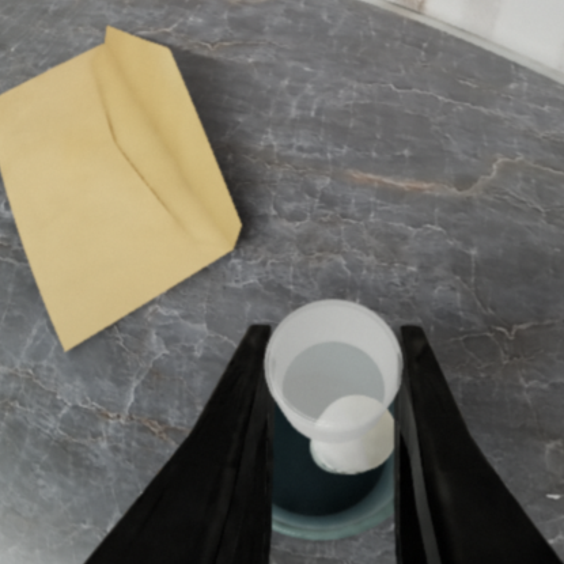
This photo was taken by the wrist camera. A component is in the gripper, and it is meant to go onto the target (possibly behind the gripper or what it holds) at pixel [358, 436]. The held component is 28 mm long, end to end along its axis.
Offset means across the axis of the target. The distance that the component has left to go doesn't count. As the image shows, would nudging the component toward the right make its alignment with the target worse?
No
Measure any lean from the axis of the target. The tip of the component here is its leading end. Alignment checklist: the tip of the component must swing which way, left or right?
left
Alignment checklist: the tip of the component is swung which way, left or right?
right
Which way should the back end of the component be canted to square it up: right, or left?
It should be canted right.
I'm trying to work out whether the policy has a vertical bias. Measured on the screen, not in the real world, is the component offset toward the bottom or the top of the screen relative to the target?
Top
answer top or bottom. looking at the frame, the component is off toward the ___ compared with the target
top
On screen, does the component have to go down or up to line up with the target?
Down
